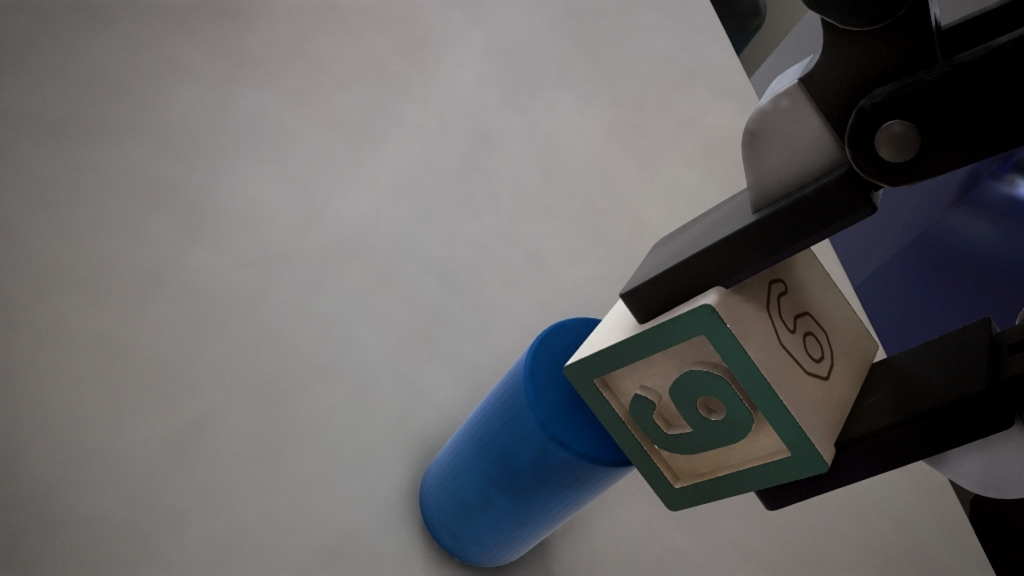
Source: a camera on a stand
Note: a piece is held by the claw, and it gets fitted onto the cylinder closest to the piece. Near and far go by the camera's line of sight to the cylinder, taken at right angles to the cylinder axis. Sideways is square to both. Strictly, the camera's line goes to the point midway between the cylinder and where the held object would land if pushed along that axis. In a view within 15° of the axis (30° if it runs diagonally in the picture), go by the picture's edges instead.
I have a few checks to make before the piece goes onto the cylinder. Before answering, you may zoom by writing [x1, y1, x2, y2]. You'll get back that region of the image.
[440, 86, 930, 576]
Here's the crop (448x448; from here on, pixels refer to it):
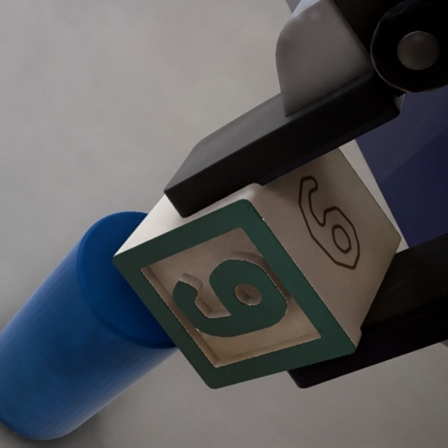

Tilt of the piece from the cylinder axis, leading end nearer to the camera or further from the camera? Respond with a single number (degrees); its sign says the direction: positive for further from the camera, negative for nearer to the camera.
-9

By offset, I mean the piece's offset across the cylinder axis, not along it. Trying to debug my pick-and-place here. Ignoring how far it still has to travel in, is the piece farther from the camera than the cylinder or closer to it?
Farther

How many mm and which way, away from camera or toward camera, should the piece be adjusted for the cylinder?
2.1 mm toward the camera.

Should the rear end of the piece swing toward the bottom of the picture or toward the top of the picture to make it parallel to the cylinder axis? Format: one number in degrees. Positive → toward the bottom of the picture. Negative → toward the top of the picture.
-15

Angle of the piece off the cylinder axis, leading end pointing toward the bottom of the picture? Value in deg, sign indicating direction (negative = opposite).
-15

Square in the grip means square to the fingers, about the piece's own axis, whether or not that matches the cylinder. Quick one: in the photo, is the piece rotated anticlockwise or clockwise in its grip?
It's rotated anticlockwise in its grip.

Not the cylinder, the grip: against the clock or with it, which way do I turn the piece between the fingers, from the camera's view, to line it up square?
with
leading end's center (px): [195, 274]
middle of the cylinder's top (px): [149, 274]
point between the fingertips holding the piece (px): [242, 262]
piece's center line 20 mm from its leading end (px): [282, 241]
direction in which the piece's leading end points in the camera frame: [-0.63, 0.35, 0.70]
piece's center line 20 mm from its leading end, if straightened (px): [254, 224]
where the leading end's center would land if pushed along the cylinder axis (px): [175, 291]
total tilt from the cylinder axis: 18 degrees
